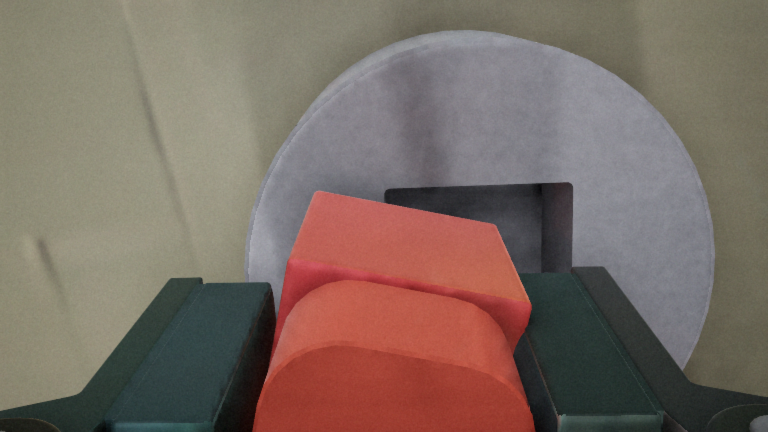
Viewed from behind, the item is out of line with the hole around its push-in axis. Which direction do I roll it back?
Counterclockwise
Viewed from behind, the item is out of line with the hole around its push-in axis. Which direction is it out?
Clockwise
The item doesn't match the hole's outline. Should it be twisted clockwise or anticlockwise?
anticlockwise
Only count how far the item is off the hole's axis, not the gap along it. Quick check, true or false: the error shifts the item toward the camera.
True
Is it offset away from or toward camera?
Toward
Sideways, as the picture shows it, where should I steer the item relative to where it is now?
Further right
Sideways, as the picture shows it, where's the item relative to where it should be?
Too far left
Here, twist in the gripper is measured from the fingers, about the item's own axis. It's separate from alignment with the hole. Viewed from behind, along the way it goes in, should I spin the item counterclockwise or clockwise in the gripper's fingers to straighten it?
counterclockwise
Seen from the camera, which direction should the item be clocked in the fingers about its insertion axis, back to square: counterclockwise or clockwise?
counterclockwise
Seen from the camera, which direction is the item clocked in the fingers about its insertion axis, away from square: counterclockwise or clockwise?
clockwise
